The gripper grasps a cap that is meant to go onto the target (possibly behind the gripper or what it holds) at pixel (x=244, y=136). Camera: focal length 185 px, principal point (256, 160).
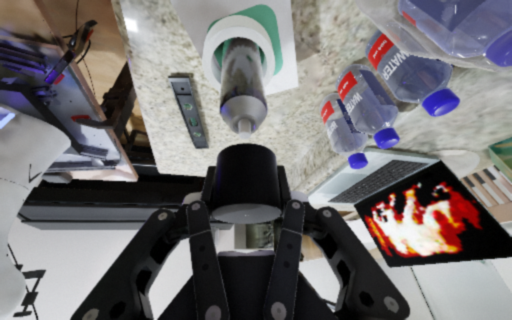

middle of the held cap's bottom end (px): (246, 161)
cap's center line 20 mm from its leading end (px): (246, 181)
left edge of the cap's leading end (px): (217, 161)
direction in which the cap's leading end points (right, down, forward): [-0.03, -0.84, 0.54]
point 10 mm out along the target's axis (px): (245, 144)
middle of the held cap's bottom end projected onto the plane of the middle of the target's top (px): (245, 134)
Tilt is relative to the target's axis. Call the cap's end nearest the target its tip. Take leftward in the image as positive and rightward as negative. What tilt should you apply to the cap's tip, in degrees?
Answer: 1.9°
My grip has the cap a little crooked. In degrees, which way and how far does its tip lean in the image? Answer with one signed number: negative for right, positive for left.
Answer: -1.9°
